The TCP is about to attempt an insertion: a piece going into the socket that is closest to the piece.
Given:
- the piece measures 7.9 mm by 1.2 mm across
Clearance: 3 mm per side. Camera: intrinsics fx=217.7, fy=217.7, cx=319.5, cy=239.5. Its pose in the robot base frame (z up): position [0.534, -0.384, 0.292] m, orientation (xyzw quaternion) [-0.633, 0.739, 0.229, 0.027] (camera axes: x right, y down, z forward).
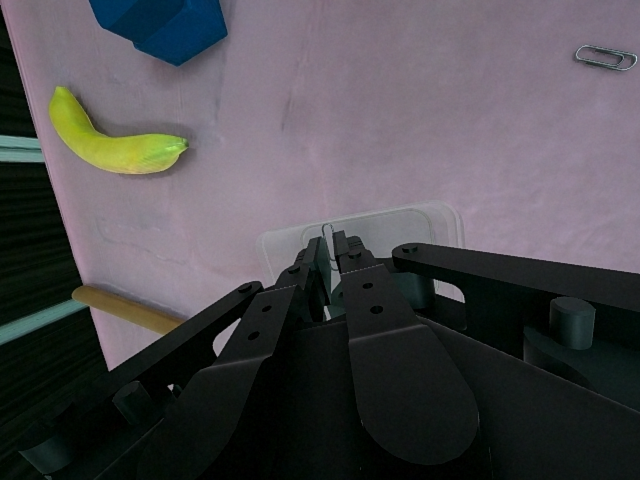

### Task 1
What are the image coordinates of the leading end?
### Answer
(337, 270)

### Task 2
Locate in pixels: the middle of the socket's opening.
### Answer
(349, 293)

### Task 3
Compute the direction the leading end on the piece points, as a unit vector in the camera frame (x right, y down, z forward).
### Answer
[0.25, 0.97, -0.01]

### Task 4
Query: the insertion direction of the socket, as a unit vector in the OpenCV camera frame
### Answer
[0.33, 0.93, 0.19]

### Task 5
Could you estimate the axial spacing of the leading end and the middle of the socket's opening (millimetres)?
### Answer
17 mm

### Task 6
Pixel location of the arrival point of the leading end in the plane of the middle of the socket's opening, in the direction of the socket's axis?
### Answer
(346, 295)

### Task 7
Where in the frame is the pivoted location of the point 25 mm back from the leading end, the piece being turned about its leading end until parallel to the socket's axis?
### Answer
(323, 230)

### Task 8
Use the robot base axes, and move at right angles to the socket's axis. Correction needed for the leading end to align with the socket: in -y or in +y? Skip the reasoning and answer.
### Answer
-y

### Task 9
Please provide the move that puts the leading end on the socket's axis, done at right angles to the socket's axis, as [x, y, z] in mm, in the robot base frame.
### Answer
[0.2, -1.4, -2.3]

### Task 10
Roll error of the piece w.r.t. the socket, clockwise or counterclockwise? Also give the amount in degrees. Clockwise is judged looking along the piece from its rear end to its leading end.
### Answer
Unclear from this view: probably between 9 deg counterclockwise and 43 deg counterclockwise. A closer look or another angle would help.

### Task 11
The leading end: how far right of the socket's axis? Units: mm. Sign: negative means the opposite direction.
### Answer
-2

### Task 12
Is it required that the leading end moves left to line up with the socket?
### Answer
No

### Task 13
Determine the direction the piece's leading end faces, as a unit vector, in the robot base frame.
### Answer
[-0.96, -0.14, 0.23]

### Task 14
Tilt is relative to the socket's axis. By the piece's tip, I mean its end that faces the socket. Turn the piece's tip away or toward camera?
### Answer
away

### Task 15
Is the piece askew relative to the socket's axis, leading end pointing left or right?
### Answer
Left

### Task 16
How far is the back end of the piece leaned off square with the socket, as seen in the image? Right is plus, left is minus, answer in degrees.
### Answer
4°

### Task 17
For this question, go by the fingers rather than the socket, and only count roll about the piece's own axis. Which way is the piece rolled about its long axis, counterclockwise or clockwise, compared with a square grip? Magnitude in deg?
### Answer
Hard to tell from this view: probably between 5 deg clockwise and 30 deg counterclockwise. A closer look or another angle would help.

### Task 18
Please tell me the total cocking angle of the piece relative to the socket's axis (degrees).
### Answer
13 deg
